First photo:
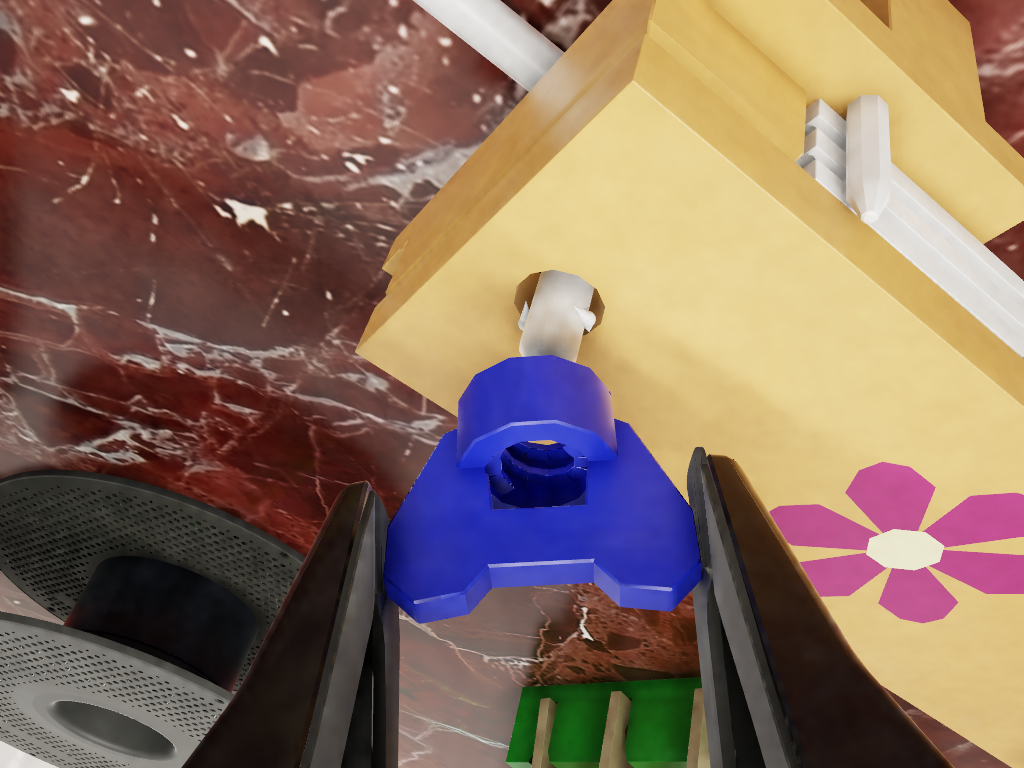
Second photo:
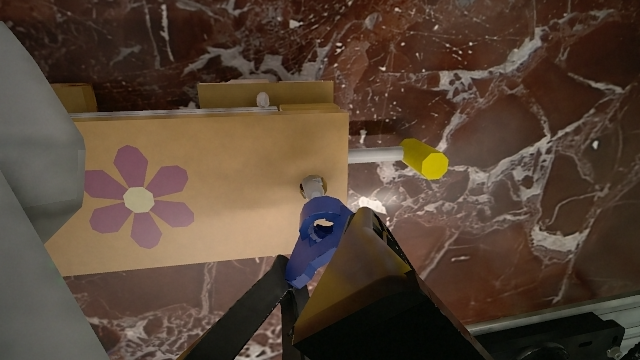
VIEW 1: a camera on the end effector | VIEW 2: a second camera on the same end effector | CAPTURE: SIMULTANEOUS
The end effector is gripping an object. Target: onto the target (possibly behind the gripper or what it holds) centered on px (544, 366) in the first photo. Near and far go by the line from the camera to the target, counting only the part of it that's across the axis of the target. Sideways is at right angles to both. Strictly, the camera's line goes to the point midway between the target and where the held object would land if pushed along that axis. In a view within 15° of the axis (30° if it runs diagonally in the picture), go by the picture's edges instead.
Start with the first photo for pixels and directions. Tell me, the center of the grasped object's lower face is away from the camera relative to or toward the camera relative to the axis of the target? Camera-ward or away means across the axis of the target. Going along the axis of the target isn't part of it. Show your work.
The first photo: leading end at (535, 407), target at (544, 366)
The second photo: leading end at (324, 214), target at (315, 196)
Let g be the gap along the axis, d the offset away from the first photo's camera, and s the offset to the right in the first photo
s ≈ 0.4 mm
In the first photo it looks 5.8 mm out along the axis: 0.75 g + 0.66 d = 5.8
In the second photo it looks 9.2 mm out along the axis: 0.41 g - 0.9 d + 0.13 s = 9.2
Solving: g = 11.9 mm, d = -4.7 mm
Answer: toward

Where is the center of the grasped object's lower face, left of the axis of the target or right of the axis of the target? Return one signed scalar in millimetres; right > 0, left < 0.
+0.4

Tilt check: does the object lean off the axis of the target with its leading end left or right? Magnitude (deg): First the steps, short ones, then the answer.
Leading end at (535, 407)
30 mm back along its center line: (542, 593)
If it were straight, that would be at (483, 595)
The difference has a component of 55.9 px right
At about 8.39 px/mm, that's 55.9 / 8.39 = 6.7 mm
Its tail end leans asin(6.7 / 30) = 13° that way, so its leading end points left
Answer: 13 degrees left

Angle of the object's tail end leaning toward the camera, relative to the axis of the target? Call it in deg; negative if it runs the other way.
+5
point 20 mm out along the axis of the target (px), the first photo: (515, 471)
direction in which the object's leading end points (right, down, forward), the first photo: [-0.01, -0.72, 0.70]
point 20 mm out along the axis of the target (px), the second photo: (323, 214)
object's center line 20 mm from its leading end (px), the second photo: (325, 245)
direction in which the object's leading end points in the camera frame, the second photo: [-0.01, -0.51, 0.86]
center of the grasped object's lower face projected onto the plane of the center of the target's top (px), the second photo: (319, 204)
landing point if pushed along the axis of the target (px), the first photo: (552, 346)
